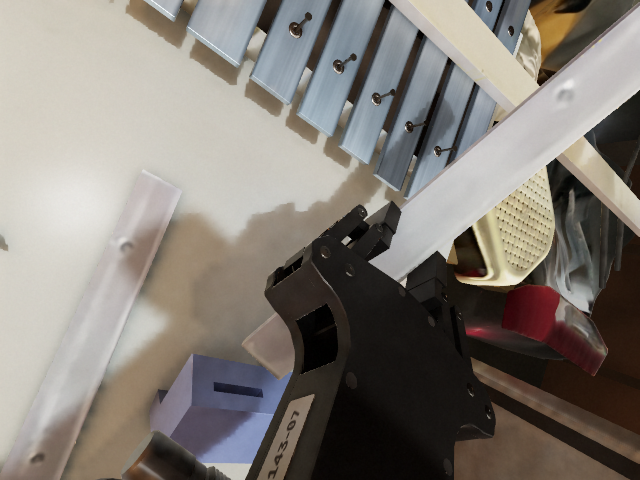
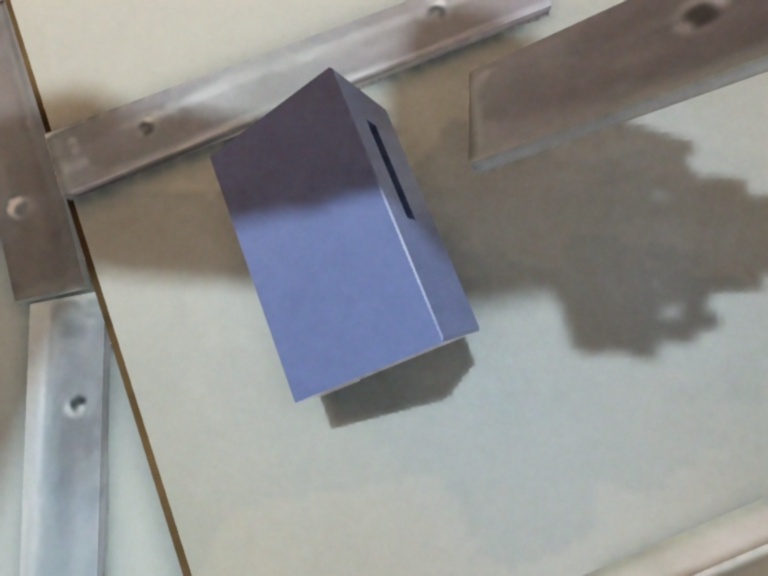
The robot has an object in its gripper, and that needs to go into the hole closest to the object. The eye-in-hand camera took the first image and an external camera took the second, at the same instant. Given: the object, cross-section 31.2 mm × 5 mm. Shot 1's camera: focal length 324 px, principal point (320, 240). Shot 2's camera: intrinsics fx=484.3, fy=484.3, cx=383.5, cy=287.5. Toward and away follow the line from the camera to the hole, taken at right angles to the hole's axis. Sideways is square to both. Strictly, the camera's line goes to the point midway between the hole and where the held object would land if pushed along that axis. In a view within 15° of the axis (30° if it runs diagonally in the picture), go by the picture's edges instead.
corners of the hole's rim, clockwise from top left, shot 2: (365, 119), (375, 125), (415, 220), (407, 217)
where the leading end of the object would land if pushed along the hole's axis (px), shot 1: (239, 390)

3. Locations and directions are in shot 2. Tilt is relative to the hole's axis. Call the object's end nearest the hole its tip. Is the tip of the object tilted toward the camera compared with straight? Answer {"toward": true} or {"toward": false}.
{"toward": false}

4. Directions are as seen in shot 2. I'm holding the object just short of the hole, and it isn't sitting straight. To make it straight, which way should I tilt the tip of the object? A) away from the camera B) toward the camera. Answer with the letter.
B
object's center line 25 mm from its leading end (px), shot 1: (290, 336)
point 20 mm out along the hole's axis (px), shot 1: (255, 367)
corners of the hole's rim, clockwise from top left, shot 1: (213, 381), (262, 389), (263, 397), (213, 391)
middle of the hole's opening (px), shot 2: (390, 169)
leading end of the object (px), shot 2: (469, 123)
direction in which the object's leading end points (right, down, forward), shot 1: [-0.72, 0.65, 0.25]
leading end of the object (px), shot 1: (260, 361)

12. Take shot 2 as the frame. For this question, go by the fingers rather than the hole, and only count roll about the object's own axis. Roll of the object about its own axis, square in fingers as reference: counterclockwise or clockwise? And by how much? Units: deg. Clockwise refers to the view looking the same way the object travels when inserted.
0°

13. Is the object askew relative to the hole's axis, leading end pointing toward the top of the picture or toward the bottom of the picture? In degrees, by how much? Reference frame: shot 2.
9° up
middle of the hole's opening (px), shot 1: (239, 390)
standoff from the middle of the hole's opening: 0.0256 m
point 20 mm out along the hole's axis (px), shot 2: (451, 133)
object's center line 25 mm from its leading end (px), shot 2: (564, 85)
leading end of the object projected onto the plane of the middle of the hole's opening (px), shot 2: (390, 170)

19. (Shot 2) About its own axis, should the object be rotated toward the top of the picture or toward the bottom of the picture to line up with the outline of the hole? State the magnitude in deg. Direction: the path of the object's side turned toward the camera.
23° down

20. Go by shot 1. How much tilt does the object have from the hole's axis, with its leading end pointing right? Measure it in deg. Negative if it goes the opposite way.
-13

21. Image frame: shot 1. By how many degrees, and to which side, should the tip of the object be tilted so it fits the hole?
13° to the right
